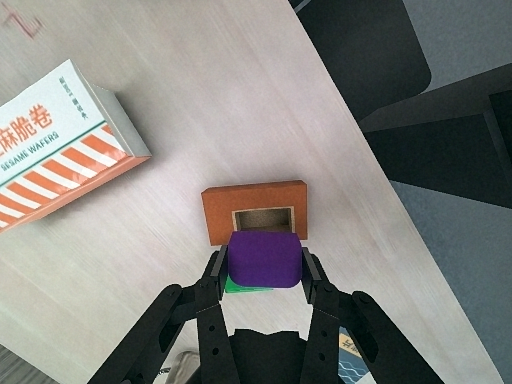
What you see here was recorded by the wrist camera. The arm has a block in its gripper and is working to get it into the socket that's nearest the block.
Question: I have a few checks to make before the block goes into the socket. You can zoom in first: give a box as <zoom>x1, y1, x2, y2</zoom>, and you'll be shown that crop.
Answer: <zoom>210, 180, 340, 310</zoom>
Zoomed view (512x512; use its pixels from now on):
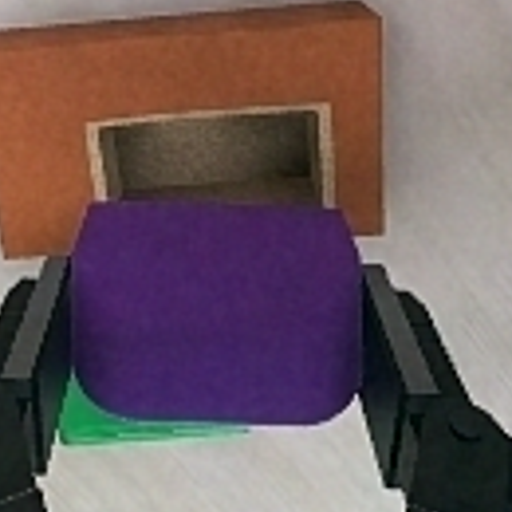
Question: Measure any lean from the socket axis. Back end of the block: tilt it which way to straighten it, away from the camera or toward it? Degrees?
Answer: Toward the camera, 4°
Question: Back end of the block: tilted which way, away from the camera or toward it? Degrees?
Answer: Away from the camera, 4°
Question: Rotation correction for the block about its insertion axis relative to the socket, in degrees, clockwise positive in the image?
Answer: -6
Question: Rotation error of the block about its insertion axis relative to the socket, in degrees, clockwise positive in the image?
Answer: +6
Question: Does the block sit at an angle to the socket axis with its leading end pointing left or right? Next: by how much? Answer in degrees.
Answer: 0°
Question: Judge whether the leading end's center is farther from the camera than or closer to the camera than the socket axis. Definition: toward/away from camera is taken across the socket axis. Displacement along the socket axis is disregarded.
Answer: Farther
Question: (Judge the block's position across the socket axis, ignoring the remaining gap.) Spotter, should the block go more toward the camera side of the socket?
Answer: Yes
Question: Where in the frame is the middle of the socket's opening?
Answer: [211, 169]
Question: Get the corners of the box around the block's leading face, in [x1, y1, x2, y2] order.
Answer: [88, 196, 344, 309]
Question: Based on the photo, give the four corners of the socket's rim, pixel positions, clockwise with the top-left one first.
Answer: [96, 125], [319, 108], [323, 211], [110, 226]
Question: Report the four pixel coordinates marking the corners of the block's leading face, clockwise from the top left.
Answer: [88, 196], [344, 205], [332, 309], [92, 300]
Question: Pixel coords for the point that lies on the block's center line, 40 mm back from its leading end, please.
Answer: [216, 386]
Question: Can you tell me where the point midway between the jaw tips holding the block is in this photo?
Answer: [212, 297]
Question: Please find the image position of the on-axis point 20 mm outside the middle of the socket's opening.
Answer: [212, 202]
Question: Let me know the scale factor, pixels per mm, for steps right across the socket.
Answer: 3.4
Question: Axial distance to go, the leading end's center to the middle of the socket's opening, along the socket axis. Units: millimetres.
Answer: Unclear from this far: probably 18 to 38 mm. A closer look would help.
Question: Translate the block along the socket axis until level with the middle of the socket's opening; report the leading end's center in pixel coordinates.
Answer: [211, 193]
